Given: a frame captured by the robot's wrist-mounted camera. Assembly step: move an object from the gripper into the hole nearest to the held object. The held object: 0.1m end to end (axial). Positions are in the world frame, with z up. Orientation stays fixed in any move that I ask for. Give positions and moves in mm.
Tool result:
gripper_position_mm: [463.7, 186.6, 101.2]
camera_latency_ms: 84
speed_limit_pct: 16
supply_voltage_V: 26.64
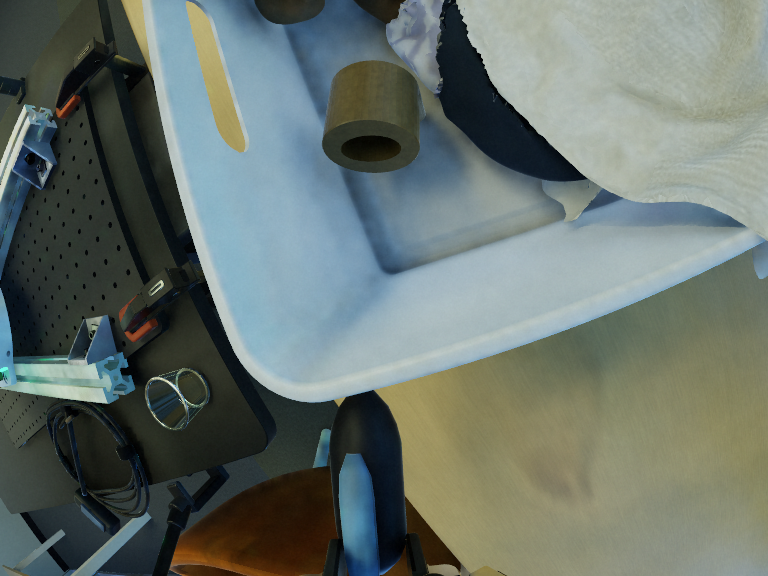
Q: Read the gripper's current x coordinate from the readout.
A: 463.7
